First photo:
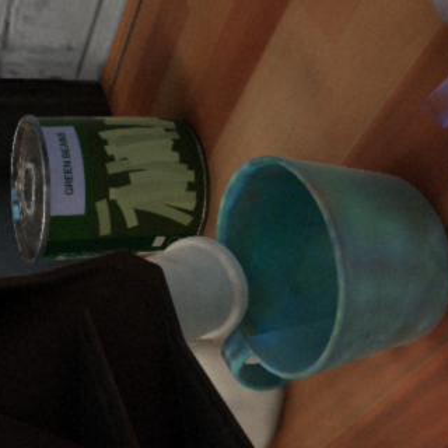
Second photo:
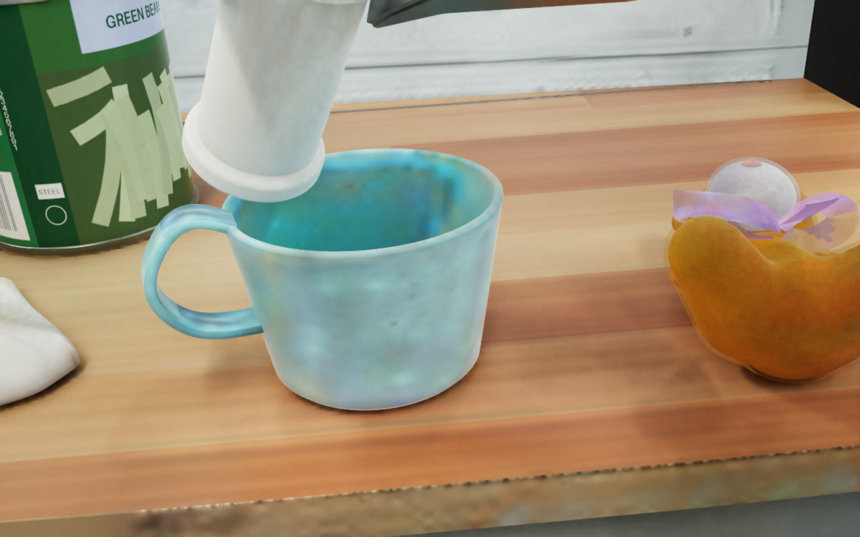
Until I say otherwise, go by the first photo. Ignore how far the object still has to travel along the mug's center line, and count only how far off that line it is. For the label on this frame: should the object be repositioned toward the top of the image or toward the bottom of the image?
Top
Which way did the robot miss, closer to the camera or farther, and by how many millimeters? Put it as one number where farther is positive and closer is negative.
+24 mm
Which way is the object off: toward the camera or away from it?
Away from the camera, 24 mm.
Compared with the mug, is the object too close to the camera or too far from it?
Too far
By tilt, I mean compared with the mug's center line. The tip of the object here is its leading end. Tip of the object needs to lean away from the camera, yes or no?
No
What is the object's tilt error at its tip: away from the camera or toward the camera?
The tip is off by 30.3° away from the camera.
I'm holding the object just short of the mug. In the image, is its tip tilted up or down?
Up
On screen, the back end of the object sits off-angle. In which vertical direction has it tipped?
Down
